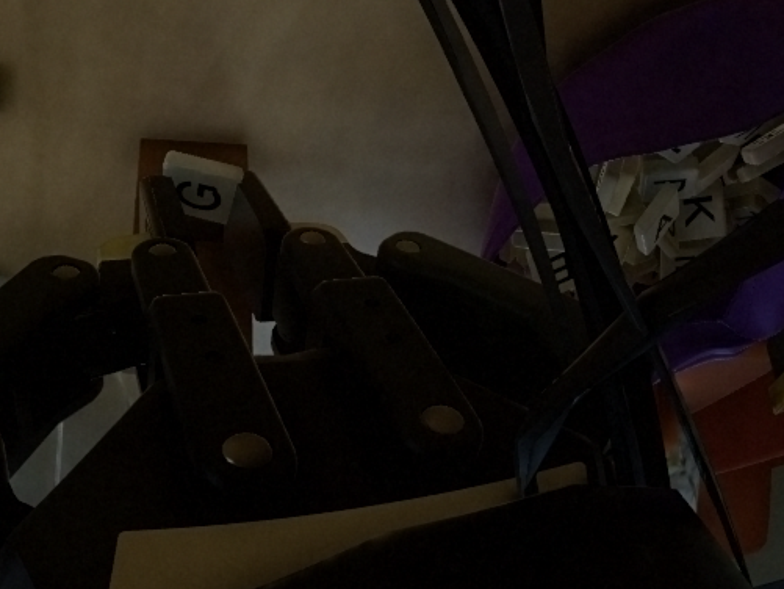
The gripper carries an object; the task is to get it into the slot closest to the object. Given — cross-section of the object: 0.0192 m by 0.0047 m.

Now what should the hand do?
Roll the object 14 degrees counterclockwise, as seen from its tail end. Then push it straight in.

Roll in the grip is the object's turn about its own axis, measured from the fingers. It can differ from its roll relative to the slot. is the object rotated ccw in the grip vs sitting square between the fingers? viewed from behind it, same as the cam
no
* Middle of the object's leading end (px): (197, 211)
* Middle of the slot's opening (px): (193, 231)
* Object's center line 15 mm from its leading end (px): (202, 175)
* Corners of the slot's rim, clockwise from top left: (155, 219), (231, 223), (231, 243), (154, 238)
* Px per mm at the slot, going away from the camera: 3.1
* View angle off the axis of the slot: 33 degrees
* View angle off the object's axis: 36 degrees
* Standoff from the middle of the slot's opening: 9.3 mm
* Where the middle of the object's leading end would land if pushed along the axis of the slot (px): (194, 231)
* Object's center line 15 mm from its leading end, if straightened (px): (203, 176)
